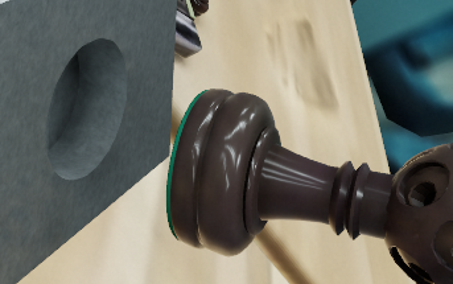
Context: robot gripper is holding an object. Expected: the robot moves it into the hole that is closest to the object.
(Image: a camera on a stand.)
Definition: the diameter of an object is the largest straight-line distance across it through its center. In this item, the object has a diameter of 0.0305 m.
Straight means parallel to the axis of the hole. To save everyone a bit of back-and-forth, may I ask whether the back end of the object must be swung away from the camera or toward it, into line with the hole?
Toward
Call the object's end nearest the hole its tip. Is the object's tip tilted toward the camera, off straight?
Yes.
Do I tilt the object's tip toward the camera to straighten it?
No.
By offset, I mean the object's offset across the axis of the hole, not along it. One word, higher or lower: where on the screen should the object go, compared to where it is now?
higher
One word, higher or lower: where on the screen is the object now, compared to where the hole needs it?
lower
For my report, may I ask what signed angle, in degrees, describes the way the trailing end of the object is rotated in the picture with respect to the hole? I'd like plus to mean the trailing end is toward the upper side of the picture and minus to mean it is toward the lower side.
+5°
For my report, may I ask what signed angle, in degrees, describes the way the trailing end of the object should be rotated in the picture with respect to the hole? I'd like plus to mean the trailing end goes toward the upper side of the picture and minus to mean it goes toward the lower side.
-5°
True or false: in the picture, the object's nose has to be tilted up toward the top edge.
True
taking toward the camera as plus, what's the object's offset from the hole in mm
+1.3 mm
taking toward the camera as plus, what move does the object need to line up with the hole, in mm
-1.3 mm
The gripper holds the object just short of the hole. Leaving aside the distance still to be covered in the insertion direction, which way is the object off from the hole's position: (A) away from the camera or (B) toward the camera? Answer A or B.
B
